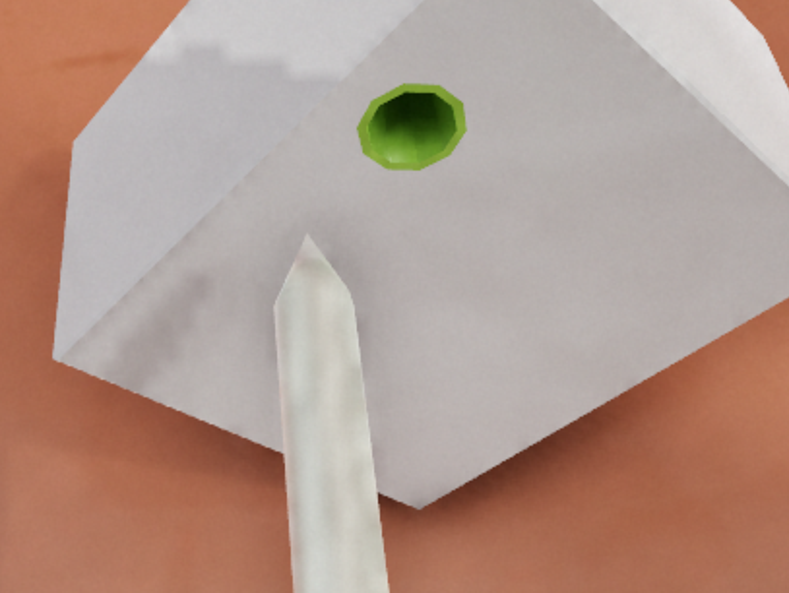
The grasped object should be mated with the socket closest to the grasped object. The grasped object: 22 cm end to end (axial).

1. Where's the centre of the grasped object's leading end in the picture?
(307, 233)
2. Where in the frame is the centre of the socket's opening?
(412, 128)
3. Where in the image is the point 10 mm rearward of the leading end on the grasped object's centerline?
(318, 359)
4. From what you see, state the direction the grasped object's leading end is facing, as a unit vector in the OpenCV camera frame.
[-0.08, -0.84, 0.54]
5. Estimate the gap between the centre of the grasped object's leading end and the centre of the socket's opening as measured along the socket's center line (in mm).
8.5
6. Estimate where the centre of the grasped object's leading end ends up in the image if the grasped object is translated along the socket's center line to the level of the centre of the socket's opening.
(300, 140)
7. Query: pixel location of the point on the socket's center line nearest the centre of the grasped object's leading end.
(427, 220)
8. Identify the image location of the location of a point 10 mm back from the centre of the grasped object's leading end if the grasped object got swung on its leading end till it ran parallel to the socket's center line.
(316, 359)
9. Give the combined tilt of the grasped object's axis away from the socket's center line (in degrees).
1
